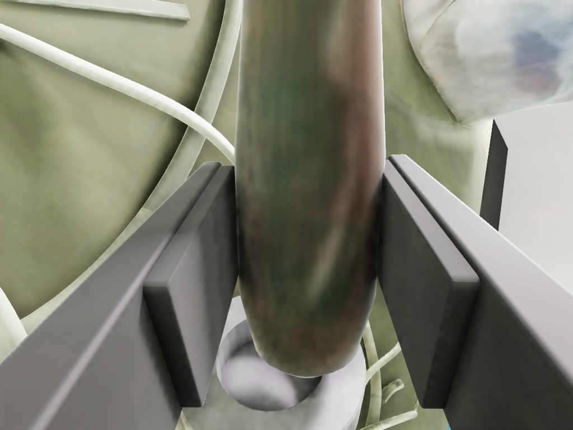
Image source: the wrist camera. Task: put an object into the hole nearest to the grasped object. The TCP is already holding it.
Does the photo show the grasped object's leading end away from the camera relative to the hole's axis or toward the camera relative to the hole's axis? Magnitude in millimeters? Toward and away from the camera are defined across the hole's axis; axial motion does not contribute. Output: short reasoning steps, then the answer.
Leading end at [305, 360], hole at [271, 355]
Gap along the axis ≈ 2.7 mm
Pushed straight in, it lands at [304, 366]
Its miss has a component of 11.5 px toward the camera
Scale that way ≈ 3.38 px/mm
Offset = 11.5 / 3.38 = 3.4 mm
Answer: 3.4 mm toward
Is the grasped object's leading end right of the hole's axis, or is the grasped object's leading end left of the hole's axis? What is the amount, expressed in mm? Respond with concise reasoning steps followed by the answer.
Leading end at [305, 360], hole at [271, 355]
Gap along the axis ≈ 2.7 mm
Pushed straight in, it lands at [304, 366]
Its miss has a component of 33.7 px right
Scale that way ≈ 3.74 px/mm
Offset = 33.7 / 3.74 = 9.0 mm
Answer: 9.0 mm right
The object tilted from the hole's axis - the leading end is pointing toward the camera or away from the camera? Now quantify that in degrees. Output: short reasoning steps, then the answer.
If it were straight, the object would be seen about 35° from end-on
It's seen about 49° from end-on
Its back end leans 49 - 35 = 14° away from the camera, so its leading end points toward the camera
Answer: 14° toward
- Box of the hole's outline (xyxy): [216, 313, 325, 411]
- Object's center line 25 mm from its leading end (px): [306, 272]
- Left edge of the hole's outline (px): [216, 354]
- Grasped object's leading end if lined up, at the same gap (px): [270, 348]
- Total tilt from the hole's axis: 15°
